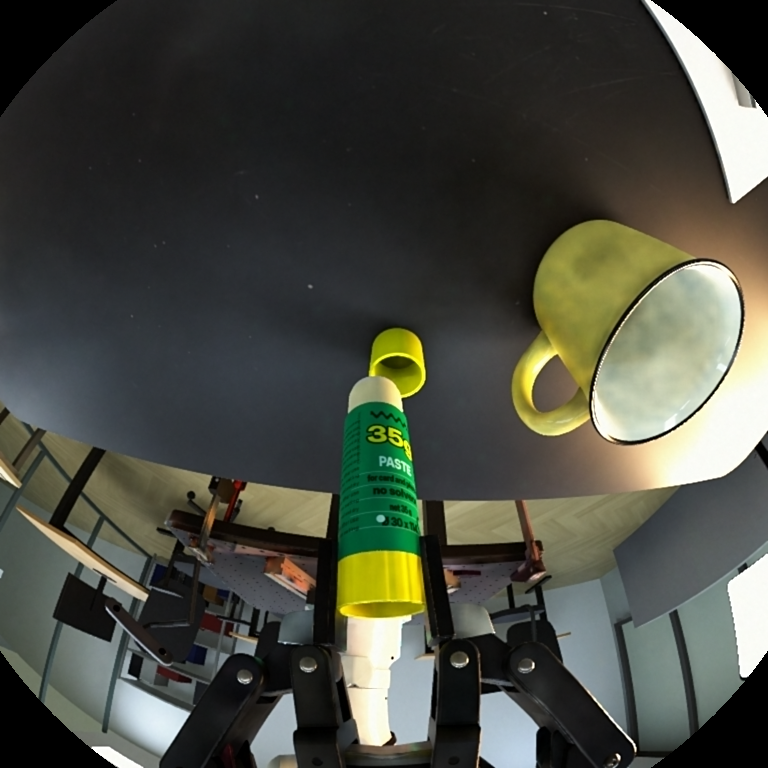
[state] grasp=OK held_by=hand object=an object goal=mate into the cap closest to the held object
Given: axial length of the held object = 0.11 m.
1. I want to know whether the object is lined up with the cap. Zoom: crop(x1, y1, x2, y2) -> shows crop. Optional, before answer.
crop(190, 290, 490, 590)
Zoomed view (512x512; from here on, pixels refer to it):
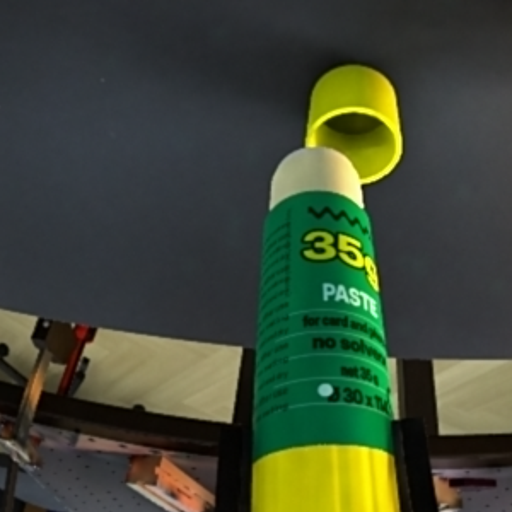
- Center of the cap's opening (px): (353, 147)
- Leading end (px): (315, 177)
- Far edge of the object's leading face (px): (315, 206)
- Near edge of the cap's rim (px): (355, 111)
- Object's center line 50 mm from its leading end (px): (319, 305)
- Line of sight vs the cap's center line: 37 deg
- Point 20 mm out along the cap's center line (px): (353, 189)
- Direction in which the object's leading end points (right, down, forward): [-0.04, -0.61, 0.79]
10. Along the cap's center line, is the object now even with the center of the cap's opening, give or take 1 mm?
No
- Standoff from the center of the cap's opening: 9 mm
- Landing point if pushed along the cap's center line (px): (316, 159)
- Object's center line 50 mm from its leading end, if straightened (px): (305, 307)
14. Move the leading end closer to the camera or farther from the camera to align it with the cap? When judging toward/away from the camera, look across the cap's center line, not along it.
Closer
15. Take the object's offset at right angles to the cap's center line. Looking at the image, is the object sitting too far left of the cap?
Yes
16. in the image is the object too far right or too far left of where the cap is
too far left
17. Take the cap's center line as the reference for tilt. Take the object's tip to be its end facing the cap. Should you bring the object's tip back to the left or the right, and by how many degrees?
The right, 4°
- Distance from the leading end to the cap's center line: 13 mm
